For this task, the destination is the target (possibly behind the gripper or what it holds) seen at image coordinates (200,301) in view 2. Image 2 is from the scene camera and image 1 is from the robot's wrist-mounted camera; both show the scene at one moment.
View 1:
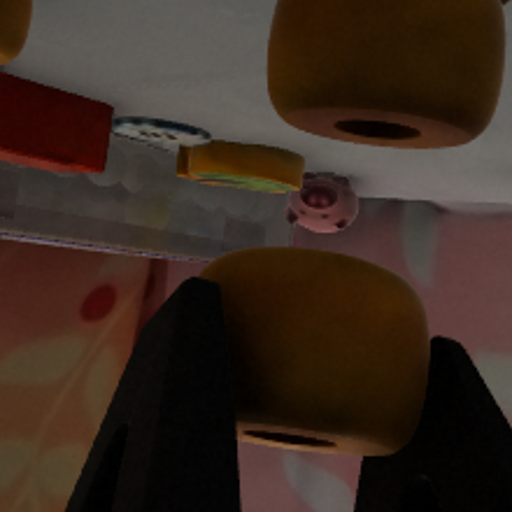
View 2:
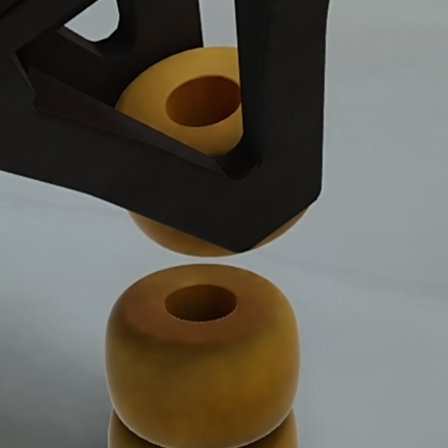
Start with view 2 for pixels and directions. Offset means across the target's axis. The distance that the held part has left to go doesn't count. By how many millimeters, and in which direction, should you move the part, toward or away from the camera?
3.8 mm away from the camera
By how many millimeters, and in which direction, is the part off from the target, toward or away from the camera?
3.8 mm toward the camera
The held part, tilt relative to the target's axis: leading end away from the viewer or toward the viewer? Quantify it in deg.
13° away
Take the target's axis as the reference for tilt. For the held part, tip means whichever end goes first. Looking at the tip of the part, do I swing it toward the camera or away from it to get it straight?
Toward
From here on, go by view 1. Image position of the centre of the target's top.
[377, 130]
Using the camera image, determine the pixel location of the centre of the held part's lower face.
[313, 278]
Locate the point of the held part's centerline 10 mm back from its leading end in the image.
[301, 362]
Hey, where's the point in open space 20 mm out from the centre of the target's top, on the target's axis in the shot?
[359, 296]
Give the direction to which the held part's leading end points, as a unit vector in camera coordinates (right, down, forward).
[0.13, -0.92, 0.38]
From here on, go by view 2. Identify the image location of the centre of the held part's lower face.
[226, 200]
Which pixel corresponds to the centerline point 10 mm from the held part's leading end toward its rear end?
[214, 147]
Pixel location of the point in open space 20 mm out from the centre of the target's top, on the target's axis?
[196, 179]
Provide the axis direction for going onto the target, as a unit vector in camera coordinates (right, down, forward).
[0.05, 0.85, 0.53]
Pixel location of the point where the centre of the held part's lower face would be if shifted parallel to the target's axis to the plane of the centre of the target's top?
[229, 314]
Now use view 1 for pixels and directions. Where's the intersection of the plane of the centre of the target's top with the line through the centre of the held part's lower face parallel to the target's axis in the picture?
[331, 124]
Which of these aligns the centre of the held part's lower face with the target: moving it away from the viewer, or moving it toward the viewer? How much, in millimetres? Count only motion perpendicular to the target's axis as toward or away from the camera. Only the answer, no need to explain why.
0.4 mm away
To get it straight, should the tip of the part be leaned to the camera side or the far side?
Lean it 16° to the camera side.
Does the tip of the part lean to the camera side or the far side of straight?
It leans to the far side, by 16°.
